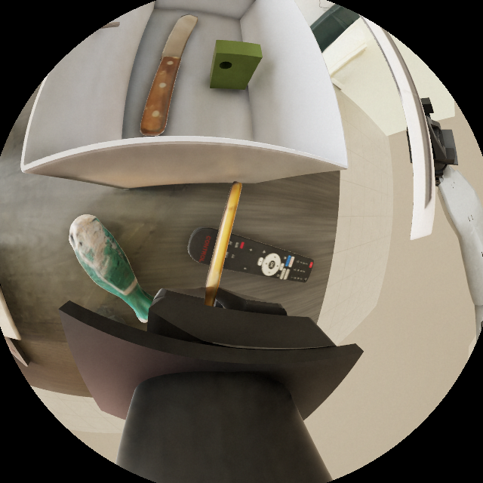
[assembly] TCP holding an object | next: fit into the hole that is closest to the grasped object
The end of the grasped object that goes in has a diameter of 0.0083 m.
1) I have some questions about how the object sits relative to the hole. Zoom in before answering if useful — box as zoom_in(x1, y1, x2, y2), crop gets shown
zoom_in(120, 0, 360, 240)
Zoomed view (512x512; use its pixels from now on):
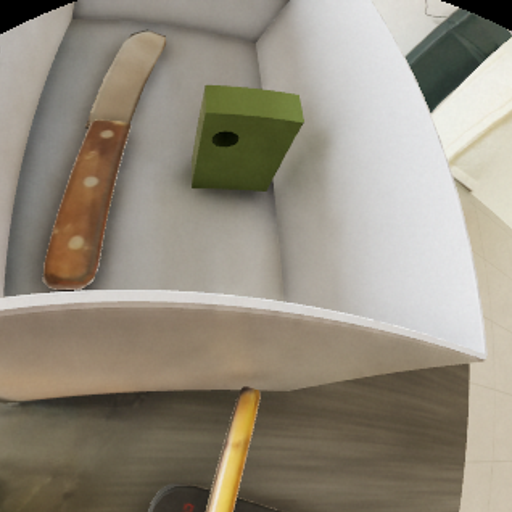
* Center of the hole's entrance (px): (225, 139)
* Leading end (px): (251, 389)
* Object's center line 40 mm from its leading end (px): (222, 500)
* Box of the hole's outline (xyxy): [211, 131, 238, 147]
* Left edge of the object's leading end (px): (240, 387)
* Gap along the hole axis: 112.7 mm
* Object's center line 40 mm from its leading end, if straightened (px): (258, 501)
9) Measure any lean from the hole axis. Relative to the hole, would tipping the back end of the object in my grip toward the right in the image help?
Yes
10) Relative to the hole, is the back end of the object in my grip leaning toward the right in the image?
No
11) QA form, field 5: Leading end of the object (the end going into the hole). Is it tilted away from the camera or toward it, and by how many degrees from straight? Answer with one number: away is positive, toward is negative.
7.3°
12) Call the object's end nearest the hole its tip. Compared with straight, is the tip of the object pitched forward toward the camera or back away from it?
The tip is pitched back away from the camera.
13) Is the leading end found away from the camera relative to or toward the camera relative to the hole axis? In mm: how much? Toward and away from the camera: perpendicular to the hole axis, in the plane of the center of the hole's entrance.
Away, 0.4 mm
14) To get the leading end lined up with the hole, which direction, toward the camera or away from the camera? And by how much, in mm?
Toward, 0.4 mm
